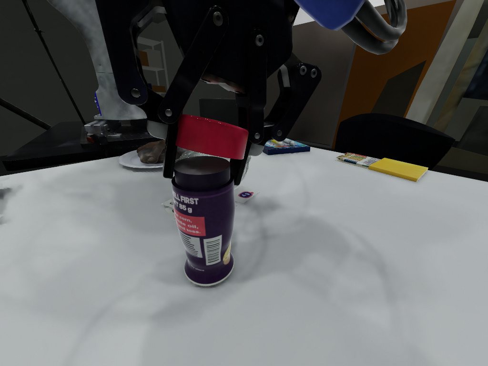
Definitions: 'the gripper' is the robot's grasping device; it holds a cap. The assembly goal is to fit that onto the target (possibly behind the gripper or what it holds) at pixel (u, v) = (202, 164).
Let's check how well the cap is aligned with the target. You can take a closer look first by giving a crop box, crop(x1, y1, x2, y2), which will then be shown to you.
crop(140, 80, 280, 220)
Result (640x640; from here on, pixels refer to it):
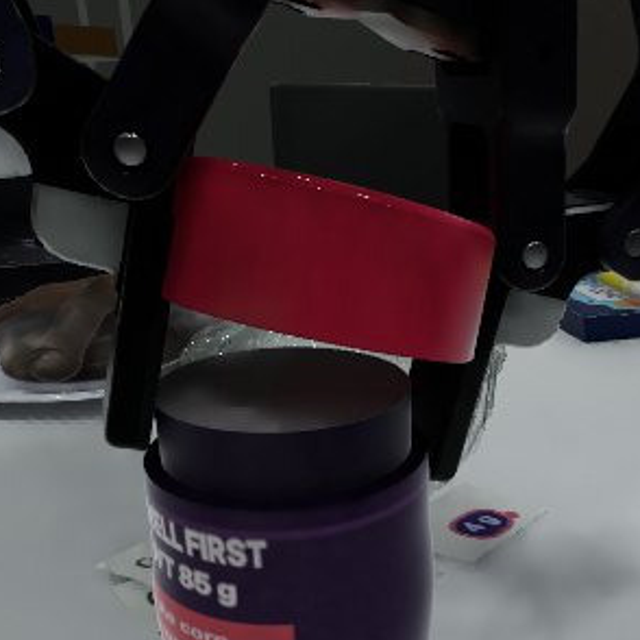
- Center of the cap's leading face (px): [321, 326]
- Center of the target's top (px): [285, 383]
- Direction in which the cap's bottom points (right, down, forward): [-0.22, 0.95, 0.21]
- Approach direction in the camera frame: [-0.03, 0.90, 0.43]
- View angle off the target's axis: 71°
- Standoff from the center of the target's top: 10 mm
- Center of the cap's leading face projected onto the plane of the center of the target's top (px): [324, 382]
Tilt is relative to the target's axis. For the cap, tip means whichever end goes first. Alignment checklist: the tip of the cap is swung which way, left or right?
left
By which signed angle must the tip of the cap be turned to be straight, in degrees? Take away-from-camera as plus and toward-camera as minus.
+10°
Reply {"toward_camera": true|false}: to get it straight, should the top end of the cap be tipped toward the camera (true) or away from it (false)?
{"toward_camera": true}
